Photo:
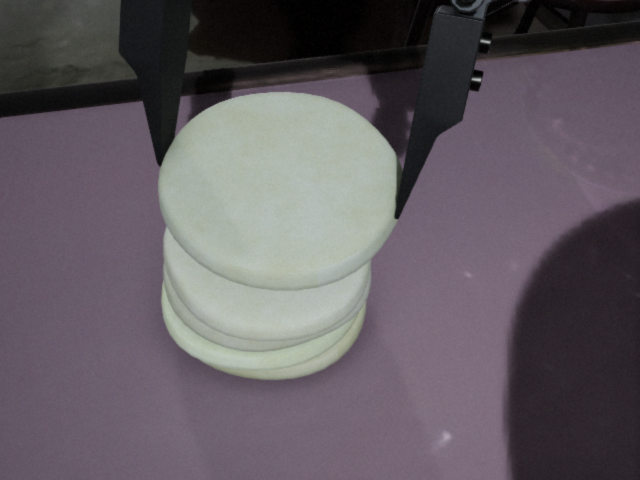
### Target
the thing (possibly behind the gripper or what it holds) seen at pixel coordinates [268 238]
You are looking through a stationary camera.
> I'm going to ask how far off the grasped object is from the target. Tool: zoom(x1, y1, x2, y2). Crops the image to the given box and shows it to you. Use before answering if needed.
zoom(90, 50, 480, 440)
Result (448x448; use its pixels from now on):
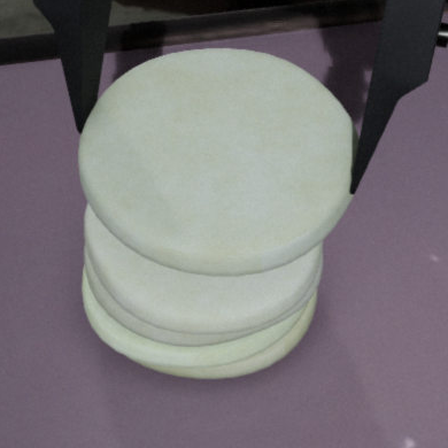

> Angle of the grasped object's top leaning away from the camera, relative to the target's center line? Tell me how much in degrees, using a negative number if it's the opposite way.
-1

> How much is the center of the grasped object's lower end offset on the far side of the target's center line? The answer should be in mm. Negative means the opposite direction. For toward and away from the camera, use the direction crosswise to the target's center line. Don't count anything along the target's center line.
-8

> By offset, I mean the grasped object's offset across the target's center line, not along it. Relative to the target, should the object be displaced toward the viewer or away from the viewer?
Away from the viewer

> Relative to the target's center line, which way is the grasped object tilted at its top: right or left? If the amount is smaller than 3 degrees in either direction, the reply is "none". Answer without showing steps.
none

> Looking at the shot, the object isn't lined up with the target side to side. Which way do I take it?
Left

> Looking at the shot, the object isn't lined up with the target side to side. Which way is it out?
Right
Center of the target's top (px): [205, 216]
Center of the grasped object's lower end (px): [220, 162]
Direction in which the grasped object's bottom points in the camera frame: [-0.04, 0.62, 0.78]
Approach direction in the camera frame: [-0.04, 0.64, 0.77]
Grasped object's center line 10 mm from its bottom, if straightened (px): [220, 135]
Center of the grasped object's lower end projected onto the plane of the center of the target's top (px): [219, 238]
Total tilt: 1 degree
